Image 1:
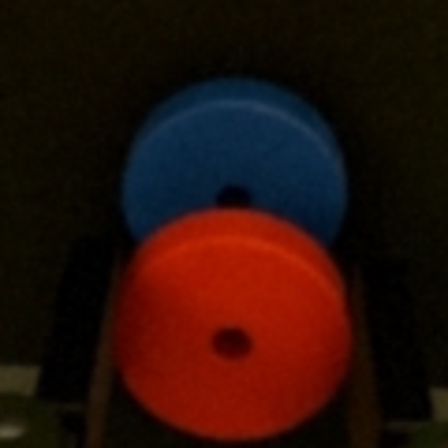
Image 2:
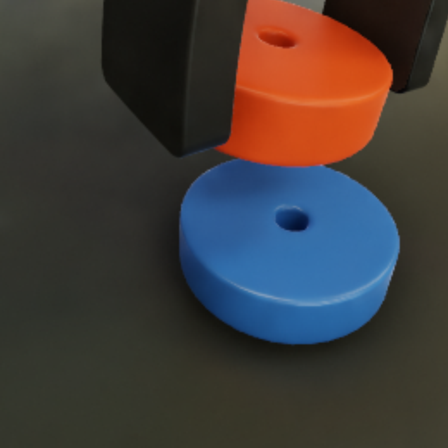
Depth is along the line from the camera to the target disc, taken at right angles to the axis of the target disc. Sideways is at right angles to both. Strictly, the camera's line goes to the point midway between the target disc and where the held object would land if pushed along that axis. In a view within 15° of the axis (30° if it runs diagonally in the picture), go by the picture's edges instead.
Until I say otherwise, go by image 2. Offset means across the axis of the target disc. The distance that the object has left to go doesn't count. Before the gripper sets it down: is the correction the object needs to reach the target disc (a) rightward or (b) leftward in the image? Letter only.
a
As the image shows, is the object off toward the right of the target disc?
No
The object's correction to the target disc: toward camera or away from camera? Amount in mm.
Toward camera, 6.3 mm.
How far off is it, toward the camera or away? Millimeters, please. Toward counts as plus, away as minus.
-6.3 mm
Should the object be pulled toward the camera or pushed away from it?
pulled
